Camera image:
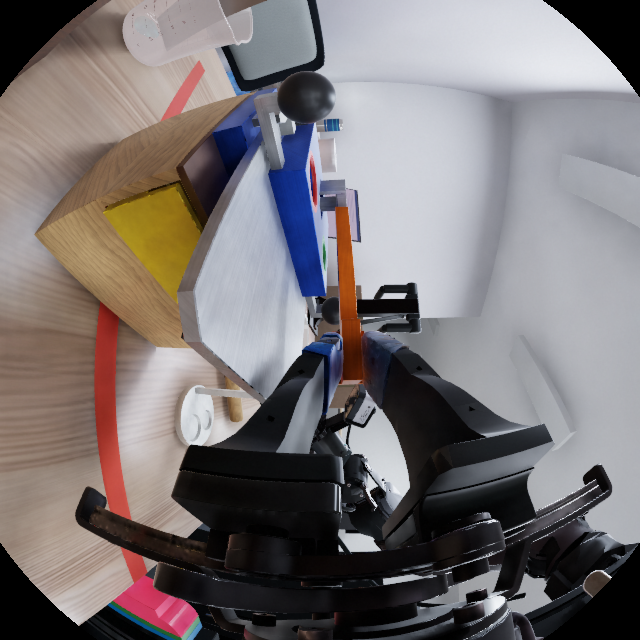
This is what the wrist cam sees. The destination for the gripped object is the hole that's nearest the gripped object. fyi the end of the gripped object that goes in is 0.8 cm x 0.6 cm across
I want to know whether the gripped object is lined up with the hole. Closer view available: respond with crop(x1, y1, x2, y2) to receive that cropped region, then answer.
crop(310, 160, 410, 260)
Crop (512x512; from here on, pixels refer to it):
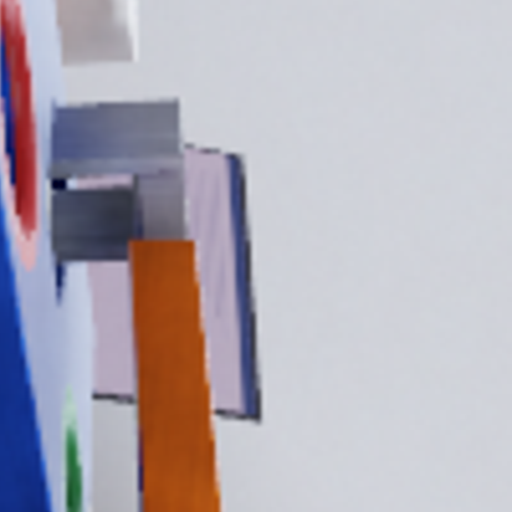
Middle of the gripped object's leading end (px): (161, 250)
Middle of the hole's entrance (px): (88, 212)
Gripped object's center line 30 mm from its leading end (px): (174, 453)
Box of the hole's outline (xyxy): [38, 177, 137, 246]
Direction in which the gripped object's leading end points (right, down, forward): [-0.01, -0.95, 0.31]
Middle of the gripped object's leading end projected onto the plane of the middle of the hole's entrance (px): (160, 226)
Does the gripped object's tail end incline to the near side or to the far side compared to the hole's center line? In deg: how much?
Far side, 12 deg
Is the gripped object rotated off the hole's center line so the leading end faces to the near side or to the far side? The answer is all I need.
Near side
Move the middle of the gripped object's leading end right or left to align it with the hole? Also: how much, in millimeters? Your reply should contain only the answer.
Left, 8.9 mm
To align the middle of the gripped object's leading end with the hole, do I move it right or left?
Left
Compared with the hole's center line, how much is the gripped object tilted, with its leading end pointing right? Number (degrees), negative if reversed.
-2
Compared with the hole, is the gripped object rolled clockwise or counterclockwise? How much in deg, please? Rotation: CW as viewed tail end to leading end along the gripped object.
Clockwise, 4 deg
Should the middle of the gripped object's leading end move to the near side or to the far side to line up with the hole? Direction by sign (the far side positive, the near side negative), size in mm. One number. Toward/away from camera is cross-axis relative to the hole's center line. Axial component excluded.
-2.1
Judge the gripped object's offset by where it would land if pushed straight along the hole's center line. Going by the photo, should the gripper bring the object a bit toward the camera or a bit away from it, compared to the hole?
A bit toward the camera, 2.1 mm.
